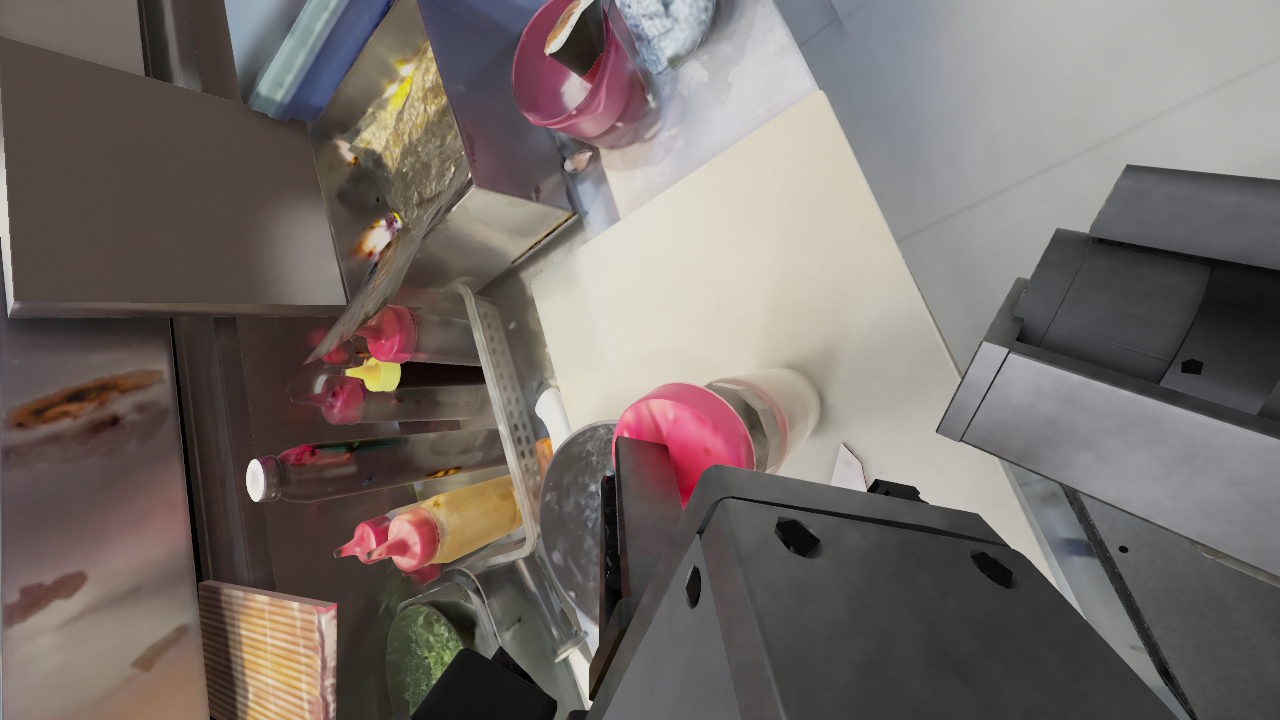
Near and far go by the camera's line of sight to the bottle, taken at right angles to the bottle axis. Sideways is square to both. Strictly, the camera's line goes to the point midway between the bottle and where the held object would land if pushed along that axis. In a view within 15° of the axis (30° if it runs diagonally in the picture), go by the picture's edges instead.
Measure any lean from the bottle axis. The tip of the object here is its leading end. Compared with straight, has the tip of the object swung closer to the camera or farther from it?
closer

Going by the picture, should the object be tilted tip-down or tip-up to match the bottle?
tip-down
